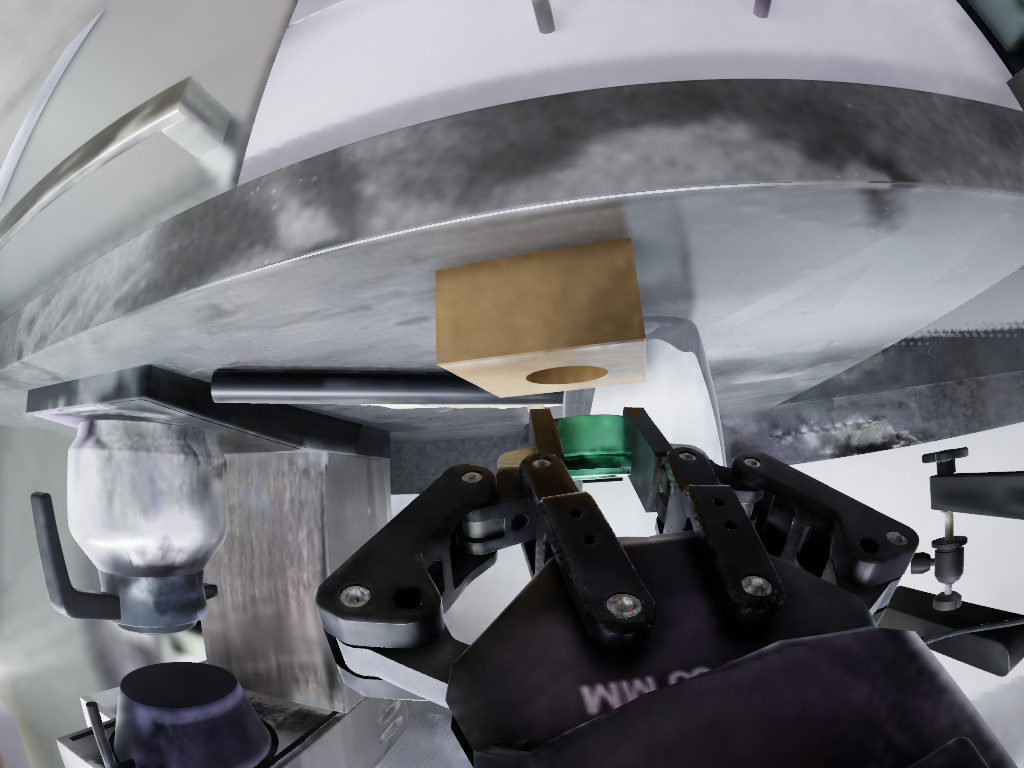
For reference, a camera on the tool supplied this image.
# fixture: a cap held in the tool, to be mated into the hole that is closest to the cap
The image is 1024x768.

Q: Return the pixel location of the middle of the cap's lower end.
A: [587, 421]
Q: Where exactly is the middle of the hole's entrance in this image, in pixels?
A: [567, 375]
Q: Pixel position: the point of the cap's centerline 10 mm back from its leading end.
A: [588, 449]
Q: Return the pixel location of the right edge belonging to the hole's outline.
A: [608, 372]
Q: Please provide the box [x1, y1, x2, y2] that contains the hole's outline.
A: [525, 365, 608, 384]
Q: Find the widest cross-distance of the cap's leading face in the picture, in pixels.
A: 85
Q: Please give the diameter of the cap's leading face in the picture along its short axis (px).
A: 14
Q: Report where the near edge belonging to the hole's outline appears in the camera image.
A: [565, 366]
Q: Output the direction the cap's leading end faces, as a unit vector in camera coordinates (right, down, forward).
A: [-0.03, -0.97, 0.25]
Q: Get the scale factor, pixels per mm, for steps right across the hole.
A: 2.5
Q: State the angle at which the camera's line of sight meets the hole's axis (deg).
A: 78
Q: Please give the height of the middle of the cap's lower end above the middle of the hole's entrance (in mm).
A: 20.8
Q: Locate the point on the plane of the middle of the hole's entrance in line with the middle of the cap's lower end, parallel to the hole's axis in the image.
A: [582, 365]
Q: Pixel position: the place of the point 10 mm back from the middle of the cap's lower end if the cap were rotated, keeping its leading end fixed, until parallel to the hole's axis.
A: [589, 449]
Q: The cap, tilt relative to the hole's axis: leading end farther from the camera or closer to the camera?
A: farther
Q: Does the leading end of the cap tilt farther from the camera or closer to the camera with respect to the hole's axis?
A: farther
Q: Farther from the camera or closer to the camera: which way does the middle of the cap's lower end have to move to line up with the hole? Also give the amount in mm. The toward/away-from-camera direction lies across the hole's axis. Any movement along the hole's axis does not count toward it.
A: 15.7 mm farther
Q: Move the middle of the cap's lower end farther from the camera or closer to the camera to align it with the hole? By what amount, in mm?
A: 15.7 mm farther
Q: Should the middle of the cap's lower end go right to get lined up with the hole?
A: no
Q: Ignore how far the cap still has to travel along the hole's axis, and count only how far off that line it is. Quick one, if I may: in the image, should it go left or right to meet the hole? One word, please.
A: left
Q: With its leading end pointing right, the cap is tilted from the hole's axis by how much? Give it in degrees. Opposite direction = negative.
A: 1
